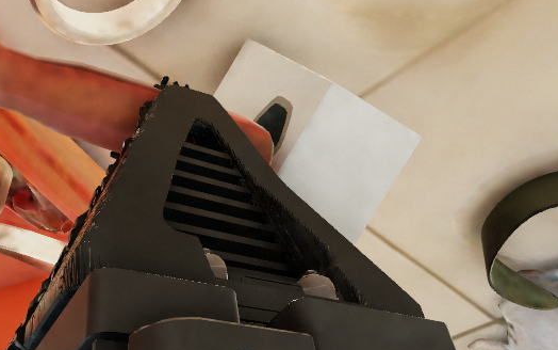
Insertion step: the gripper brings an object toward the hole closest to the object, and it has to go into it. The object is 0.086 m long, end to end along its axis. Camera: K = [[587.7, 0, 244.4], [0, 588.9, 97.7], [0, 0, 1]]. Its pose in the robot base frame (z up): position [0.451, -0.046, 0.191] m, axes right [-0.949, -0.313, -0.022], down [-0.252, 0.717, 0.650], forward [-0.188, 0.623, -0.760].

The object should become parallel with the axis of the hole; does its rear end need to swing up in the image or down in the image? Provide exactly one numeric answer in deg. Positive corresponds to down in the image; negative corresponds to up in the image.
-9
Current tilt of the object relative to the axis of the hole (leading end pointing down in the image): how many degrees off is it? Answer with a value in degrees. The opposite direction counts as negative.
-9
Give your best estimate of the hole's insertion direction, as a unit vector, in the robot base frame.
[-0.95, 0.30, 0.00]
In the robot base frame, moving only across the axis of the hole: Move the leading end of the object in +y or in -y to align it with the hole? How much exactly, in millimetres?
1.8 mm +y
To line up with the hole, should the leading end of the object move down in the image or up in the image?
up
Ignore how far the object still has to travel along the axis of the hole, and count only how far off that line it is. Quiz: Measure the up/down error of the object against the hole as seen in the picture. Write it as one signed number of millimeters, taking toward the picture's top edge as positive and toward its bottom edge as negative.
-6.2 mm
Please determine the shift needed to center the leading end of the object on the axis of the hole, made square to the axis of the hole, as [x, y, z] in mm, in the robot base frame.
[0.6, 1.8, -12.3]
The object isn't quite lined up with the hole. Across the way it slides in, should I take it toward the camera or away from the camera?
away
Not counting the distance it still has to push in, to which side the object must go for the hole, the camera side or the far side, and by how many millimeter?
To the far side, 10.8 mm.
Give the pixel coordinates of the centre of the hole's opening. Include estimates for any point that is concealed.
(265, 133)
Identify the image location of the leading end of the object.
(265, 158)
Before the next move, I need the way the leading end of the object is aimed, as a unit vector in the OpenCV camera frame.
[0.87, 0.31, 0.39]
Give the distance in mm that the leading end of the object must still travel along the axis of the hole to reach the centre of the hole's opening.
1.3 mm
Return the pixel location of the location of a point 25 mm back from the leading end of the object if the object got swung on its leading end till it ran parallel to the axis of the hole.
(191, 119)
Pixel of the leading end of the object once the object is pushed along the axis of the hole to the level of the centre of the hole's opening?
(269, 160)
